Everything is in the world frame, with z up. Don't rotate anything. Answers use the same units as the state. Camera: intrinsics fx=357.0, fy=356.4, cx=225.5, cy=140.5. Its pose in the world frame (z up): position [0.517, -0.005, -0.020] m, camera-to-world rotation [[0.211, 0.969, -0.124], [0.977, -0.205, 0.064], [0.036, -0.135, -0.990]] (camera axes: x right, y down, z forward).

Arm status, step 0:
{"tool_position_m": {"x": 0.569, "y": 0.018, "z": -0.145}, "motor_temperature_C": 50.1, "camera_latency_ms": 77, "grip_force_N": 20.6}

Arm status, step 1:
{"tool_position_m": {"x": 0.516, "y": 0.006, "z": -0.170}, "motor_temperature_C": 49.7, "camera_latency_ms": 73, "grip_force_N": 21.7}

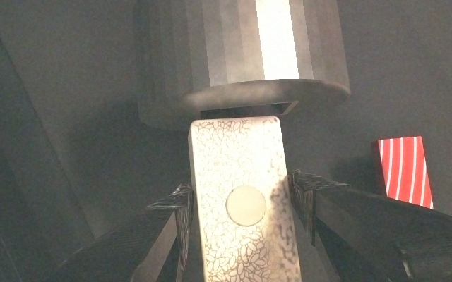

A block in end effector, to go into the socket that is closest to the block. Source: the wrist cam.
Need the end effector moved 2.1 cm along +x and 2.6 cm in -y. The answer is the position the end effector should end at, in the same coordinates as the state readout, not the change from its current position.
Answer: {"x": 0.537, "y": -0.020, "z": -0.170}
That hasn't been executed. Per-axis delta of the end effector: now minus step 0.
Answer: {"x": -0.053, "y": -0.012, "z": -0.025}
